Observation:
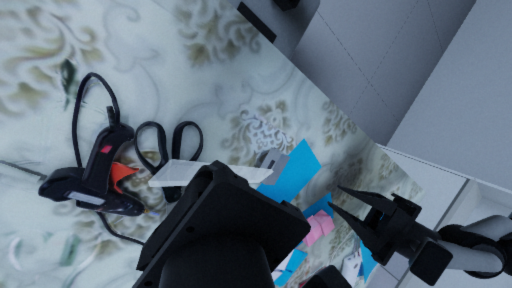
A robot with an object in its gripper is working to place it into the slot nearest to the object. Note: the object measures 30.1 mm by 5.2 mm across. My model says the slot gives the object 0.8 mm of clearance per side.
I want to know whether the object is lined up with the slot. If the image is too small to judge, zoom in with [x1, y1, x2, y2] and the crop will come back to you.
[200, 130, 300, 230]
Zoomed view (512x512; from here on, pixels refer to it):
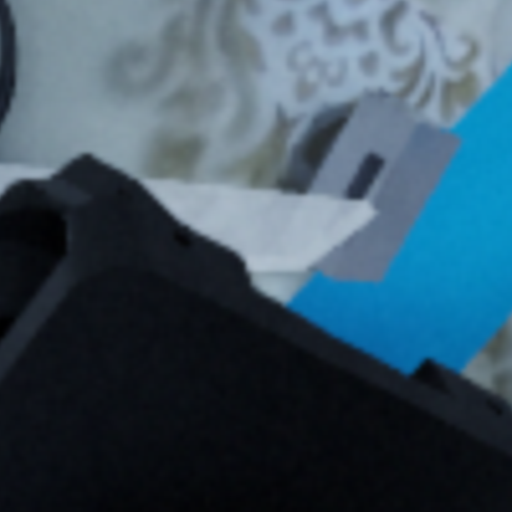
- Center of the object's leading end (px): (336, 235)
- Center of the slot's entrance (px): (352, 198)
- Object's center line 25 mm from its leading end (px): (300, 234)
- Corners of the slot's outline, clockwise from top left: (369, 149), (386, 160), (335, 248), (319, 236)
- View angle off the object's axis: 24.7°
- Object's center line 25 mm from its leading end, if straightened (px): (296, 229)

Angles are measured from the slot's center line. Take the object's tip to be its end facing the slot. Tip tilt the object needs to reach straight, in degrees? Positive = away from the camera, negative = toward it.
-3.5°

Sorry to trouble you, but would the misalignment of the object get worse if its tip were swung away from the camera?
Yes

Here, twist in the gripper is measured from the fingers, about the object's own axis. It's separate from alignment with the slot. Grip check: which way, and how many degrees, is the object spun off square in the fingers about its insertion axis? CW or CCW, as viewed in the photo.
CW 13.3°

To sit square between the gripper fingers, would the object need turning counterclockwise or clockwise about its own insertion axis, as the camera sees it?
Counterclockwise

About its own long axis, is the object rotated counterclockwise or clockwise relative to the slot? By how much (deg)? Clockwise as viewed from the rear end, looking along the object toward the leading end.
23.3° clockwise

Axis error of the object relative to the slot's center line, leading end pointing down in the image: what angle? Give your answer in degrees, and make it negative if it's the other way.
-2.7

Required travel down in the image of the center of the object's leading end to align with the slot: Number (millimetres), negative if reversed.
-12
